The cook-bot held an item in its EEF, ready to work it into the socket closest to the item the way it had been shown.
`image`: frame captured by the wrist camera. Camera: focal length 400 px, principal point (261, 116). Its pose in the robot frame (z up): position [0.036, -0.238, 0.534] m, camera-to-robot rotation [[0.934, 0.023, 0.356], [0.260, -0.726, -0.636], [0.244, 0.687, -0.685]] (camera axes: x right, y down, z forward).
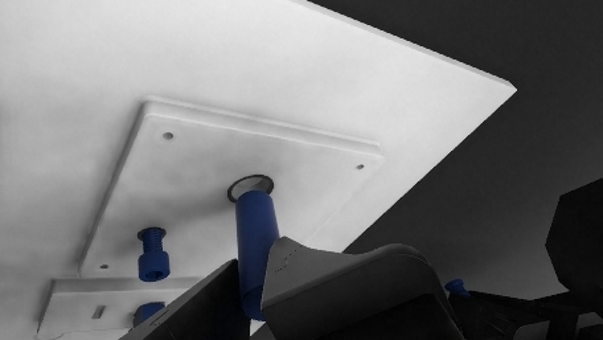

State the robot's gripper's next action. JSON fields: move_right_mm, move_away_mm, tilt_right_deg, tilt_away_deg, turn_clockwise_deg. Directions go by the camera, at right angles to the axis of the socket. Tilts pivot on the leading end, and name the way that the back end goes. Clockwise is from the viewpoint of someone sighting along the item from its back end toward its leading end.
{"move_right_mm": 0.3, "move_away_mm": 0.2, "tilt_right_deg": 5, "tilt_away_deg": 21, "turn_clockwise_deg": 0}
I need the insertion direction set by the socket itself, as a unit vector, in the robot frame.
[0.00, 0.00, -1.00]
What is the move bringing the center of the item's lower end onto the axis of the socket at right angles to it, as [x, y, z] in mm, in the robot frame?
[0.4, -0.1, 0.0]
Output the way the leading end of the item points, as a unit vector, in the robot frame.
[0.22, -0.29, -0.93]
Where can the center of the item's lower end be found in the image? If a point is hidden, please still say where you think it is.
(254, 205)
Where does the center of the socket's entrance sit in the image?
(250, 189)
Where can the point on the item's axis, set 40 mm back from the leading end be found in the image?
(263, 281)
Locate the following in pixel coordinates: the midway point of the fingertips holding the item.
(265, 255)
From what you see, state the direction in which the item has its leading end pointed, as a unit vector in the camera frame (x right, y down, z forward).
[-0.10, -0.42, 0.90]
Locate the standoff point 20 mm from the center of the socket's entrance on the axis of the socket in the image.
(262, 230)
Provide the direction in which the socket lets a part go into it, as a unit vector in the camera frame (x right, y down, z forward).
[-0.24, -0.69, 0.68]
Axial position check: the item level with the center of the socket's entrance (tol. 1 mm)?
no
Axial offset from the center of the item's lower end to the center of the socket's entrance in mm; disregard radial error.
7.9 mm
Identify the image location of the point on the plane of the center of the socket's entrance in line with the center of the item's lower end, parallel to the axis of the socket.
(250, 189)
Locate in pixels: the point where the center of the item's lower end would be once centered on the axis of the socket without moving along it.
(255, 205)
